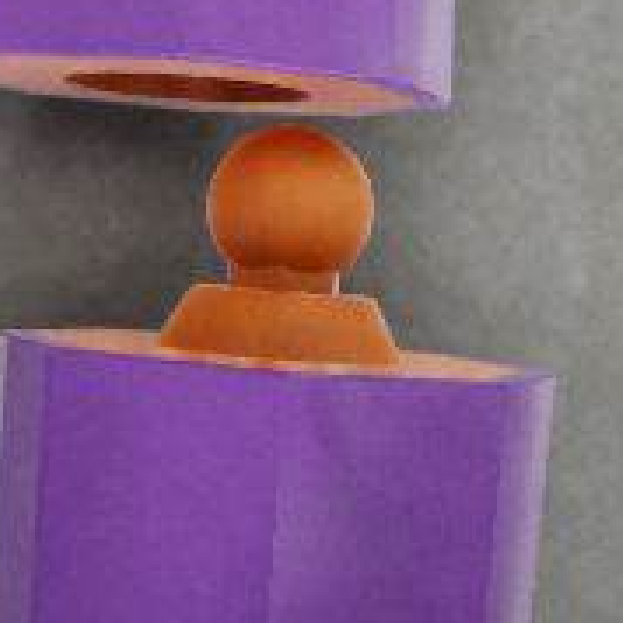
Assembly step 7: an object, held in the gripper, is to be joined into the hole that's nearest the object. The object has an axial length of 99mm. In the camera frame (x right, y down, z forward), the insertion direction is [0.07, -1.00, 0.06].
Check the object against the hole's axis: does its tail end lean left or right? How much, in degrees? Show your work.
Leading end at [296, 125]
20 mm back along its center line: [272, 428]
If it were straight, that would be at [275, 428]
The difference has a component of 2.7 px left
At about 15.24 px/mm, that's 2.7 / 15.24 = 0.2 mm
Its tail end leans asin(0.2 / 20) = 1° that way, so its leading end points right
Answer: Left, 1°
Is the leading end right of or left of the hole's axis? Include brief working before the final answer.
Leading end at [296, 125], hole at [188, 86]
Gap along the axis ≈ 2.4 mm
Pushed straight in, it lands at [299, 88]
Its miss has a component of 110.9 px right
Scale that way ≈ 14.73 px/mm
Offset = 110.9 / 14.73 = 7.5 mm
Answer: Right
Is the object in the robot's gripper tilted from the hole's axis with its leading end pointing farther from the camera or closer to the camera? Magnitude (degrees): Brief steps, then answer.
Leading end at [296, 125]
20 mm back along its center line: [272, 428]
If it were straight, that would be at [275, 428]
The difference has a component of 0.6 px closer to the camera
At about 1.94 px/mm, that's 0.6 / 1.94 = 0.3 mm
Its tail end leans asin(0.3 / 20) = 1° that way, so its leading end points farther from the camera
Answer: Farther, 1°
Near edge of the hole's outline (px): [184, 74]
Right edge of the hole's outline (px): [308, 95]
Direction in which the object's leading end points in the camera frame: [0.08, -0.99, 0.08]
